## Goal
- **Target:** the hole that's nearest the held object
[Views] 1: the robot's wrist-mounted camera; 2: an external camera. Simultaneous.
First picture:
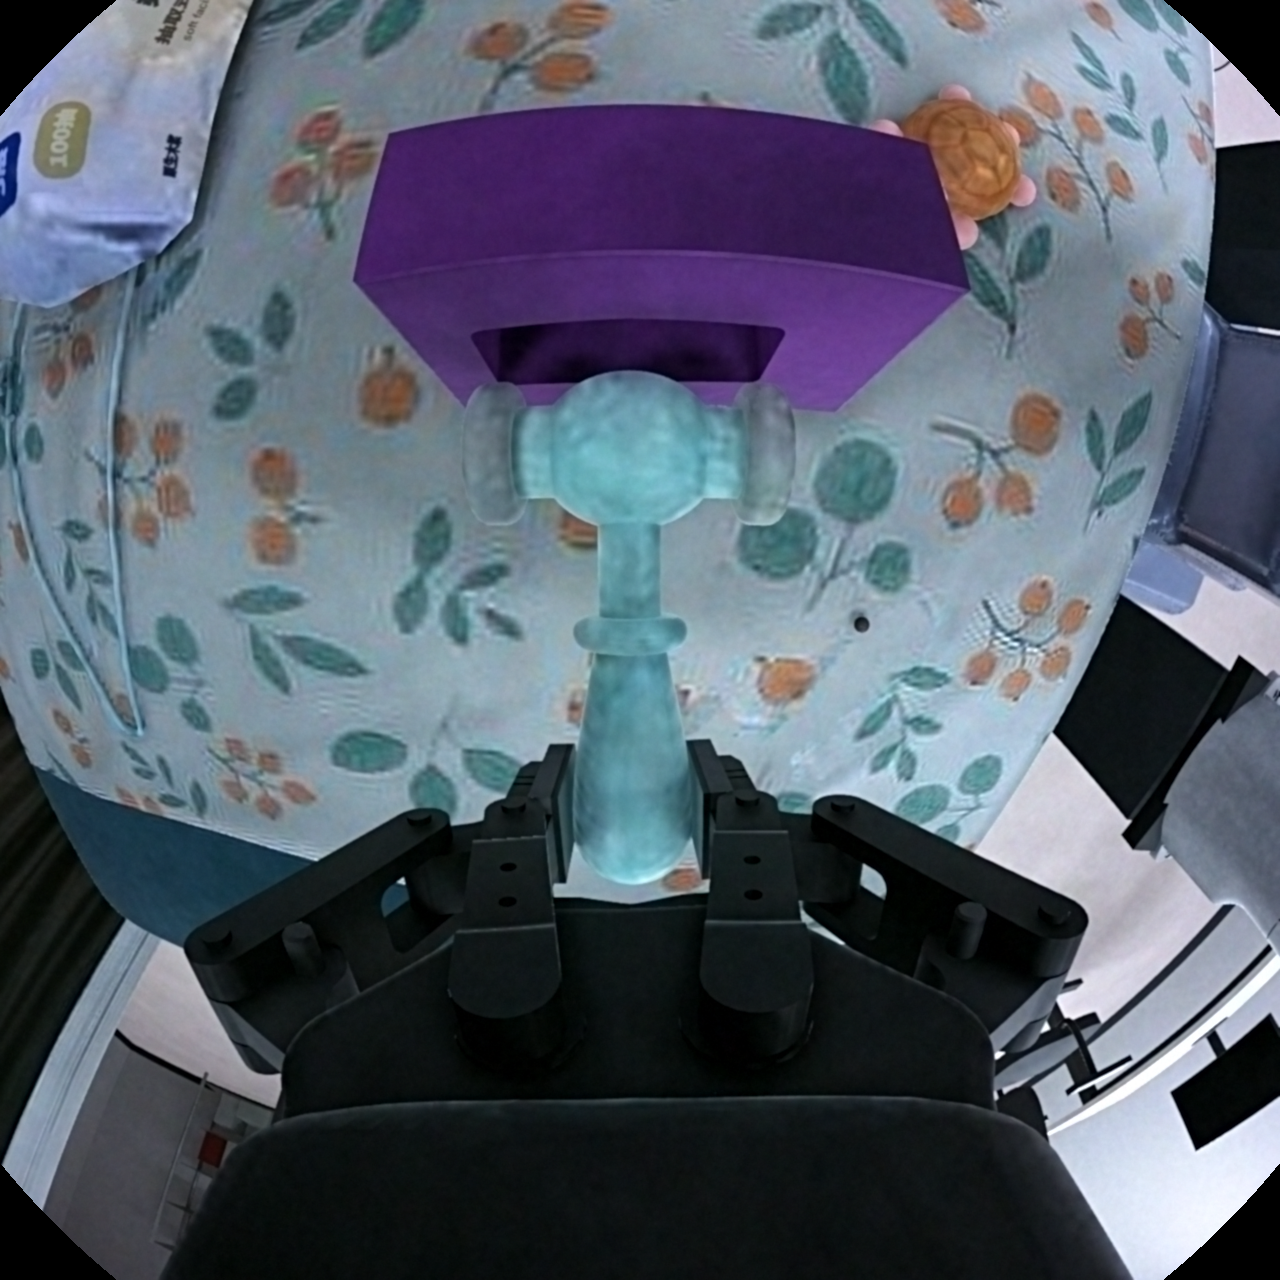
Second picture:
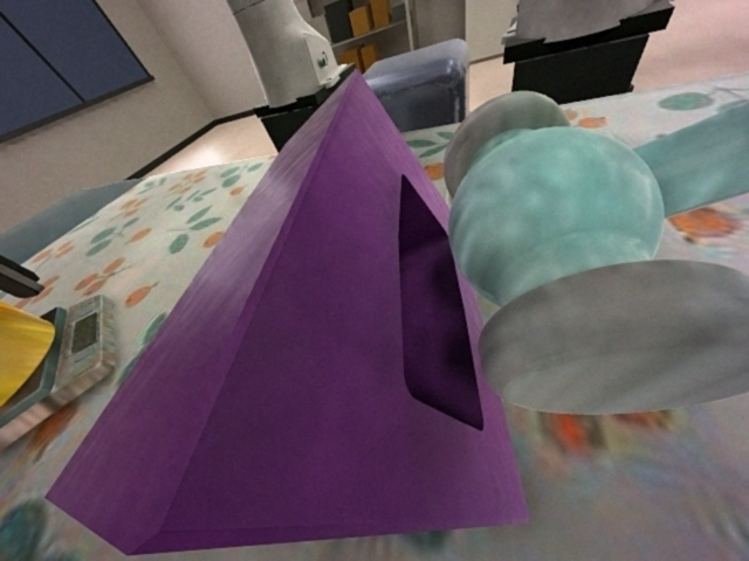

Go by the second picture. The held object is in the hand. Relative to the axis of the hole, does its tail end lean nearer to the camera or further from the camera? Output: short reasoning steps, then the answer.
Leading end at (453, 255)
30 mm back along its center line: (596, 203)
If it were straight, that would be at (594, 192)
The difference has a component of 2.5 px further from the camera
At about 1.4 px/mm, that's 2.5 / 1.4 = 1.8 mm
Its tail end leans asin(1.8 / 30) = 3° that way, so its leading end points nearer to the camera
Answer: further

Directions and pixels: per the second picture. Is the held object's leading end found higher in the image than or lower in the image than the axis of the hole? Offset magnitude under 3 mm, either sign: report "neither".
higher

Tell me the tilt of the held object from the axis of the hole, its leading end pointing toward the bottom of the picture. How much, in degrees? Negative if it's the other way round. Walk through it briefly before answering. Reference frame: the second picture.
Leading end at (453, 255)
30 mm back along its center line: (596, 203)
If it were straight, that would be at (594, 192)
The difference has a component of 10.4 px toward the bottom of the picture
At about 4.94 px/mm, that's 10.4 / 4.94 = 2.1 mm
Its tail end leans asin(2.1 / 30) = 4° that way, so its leading end points toward the top of the picture
Answer: -4

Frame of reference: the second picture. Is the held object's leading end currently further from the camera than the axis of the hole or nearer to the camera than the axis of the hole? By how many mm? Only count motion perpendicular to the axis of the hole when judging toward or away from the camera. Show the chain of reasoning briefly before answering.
The second picture: leading end at (453, 255), hole at (436, 278)
The first picture: leading end at (628, 374), hole at (628, 354)
Let g be the gap along the axis, d the offset away from the second picture's camera, and s the offset downward in the second picture
s ≈ -4.1 mm
In the second picture it looks 6.5 mm out along the axis: 0.95 g + 0.31 d + 0.01 s = 6.5
In the first picture it looks 0.1 mm across the axis (right is positive): 0.7 d - 0.72 s = 0.1
Solving: g = 8.2 mm, d = -4.1 mm
Answer: 4.1 mm nearer
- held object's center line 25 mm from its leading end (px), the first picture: (628, 476)
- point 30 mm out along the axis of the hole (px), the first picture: (629, 467)
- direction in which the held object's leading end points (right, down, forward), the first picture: [0.00, -0.99, -0.15]
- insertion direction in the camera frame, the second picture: [-0.78, 0.36, 0.51]
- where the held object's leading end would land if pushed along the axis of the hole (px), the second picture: (426, 267)
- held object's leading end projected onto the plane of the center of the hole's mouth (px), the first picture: (628, 344)
